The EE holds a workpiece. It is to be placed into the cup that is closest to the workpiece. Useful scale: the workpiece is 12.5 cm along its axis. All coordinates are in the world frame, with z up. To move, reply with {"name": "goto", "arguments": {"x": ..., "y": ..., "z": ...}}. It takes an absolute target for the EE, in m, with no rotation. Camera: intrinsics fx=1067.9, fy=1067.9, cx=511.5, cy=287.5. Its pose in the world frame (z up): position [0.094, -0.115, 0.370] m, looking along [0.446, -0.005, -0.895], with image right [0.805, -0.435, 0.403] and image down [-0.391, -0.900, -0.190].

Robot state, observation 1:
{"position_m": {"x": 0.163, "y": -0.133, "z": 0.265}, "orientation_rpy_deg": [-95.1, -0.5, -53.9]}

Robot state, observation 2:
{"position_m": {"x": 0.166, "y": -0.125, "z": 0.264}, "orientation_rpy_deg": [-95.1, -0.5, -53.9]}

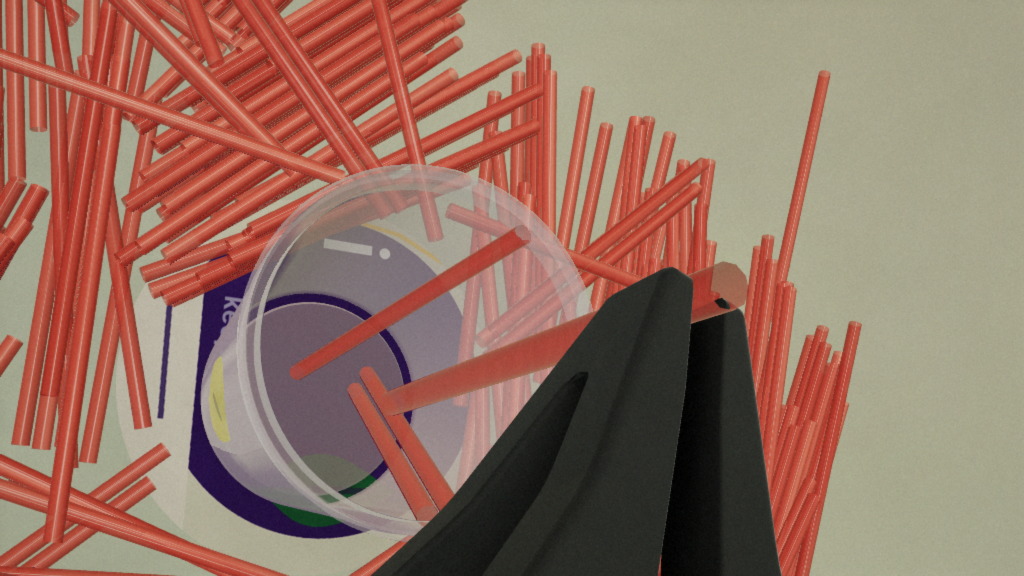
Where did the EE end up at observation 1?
{"x": 0.163, "y": -0.133, "z": 0.265}

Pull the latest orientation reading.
[-95.1, -0.5, -53.9]

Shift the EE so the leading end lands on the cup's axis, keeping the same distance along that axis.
{"name": "goto", "arguments": {"x": 0.189, "y": -0.119, "z": 0.264}}
